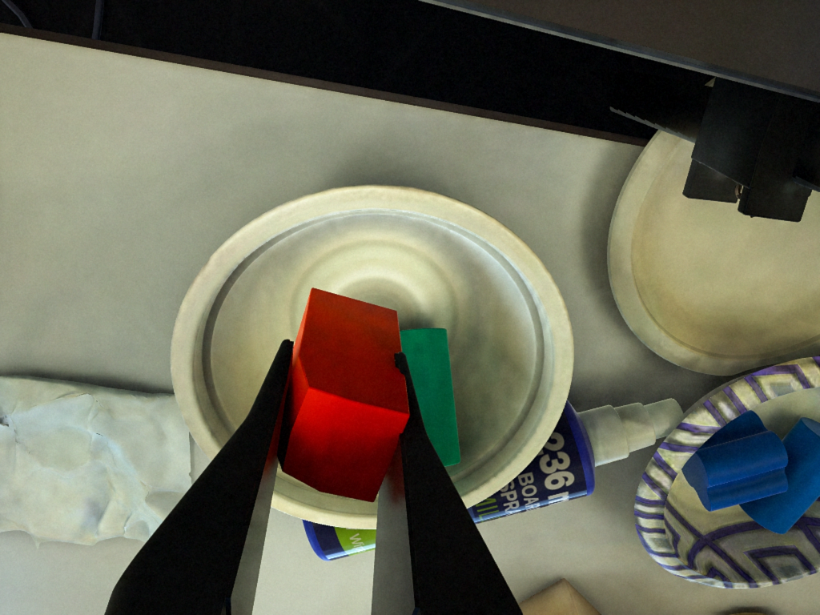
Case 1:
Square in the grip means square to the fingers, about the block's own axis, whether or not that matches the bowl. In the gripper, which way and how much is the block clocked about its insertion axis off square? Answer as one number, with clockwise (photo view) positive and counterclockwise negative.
9°
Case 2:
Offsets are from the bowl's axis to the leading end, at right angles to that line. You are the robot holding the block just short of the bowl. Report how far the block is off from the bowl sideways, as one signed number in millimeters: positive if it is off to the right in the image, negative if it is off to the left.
-12.2 mm
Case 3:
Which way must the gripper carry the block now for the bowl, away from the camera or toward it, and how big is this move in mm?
Away from the camera, 31.4 mm.
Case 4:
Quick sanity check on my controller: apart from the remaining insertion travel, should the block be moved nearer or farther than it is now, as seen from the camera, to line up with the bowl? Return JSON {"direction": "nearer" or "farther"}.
{"direction": "farther"}
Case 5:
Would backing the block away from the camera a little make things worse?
No
